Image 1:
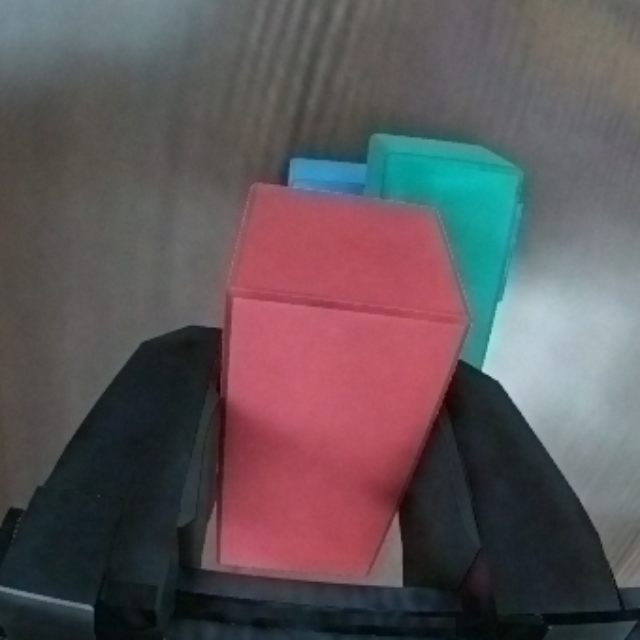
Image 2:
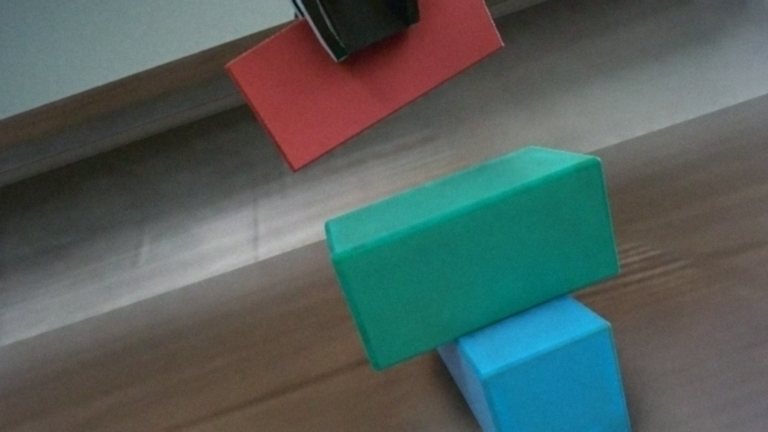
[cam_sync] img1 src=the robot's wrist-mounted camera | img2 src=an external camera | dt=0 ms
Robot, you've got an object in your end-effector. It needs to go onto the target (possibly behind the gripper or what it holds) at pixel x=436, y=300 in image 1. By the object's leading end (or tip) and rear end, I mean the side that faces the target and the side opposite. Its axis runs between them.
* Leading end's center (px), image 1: x=318, y=345
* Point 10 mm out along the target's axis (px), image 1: x=446, y=320
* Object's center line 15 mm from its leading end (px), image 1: x=316, y=405
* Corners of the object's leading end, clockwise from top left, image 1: x=251, y=180, x=439, y=207, x=364, y=461, x=230, y=446
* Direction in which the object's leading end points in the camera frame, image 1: [0.03, -0.64, 0.77]
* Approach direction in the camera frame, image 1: [-0.03, -0.47, 0.88]
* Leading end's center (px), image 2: x=390, y=110
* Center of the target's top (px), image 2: x=447, y=191
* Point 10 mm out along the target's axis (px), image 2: x=435, y=151
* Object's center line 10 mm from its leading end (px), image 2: x=372, y=77
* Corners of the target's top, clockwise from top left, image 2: x=321, y=221, x=531, y=143, x=605, y=154, x=328, y=259
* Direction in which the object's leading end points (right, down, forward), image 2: [0.50, 0.82, 0.27]
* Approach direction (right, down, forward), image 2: [0.31, 0.91, 0.29]
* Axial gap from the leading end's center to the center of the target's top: 20.2 mm
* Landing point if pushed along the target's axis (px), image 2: x=411, y=177
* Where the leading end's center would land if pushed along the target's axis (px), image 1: x=314, y=300
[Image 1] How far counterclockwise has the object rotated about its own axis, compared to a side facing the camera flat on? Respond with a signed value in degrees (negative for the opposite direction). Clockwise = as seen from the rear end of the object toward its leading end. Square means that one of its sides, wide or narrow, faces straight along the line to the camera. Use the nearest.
-7
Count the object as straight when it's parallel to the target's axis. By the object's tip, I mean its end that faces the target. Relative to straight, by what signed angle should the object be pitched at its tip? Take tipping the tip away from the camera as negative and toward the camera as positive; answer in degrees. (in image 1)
-10°
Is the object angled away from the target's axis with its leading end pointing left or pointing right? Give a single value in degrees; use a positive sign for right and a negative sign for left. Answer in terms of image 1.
6
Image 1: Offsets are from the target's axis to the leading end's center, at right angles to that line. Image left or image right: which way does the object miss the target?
Image left
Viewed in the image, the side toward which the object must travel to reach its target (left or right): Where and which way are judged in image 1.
Right
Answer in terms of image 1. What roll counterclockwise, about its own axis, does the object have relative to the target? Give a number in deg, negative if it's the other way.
-3
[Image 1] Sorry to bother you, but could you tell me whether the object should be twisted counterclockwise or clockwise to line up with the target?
Counterclockwise
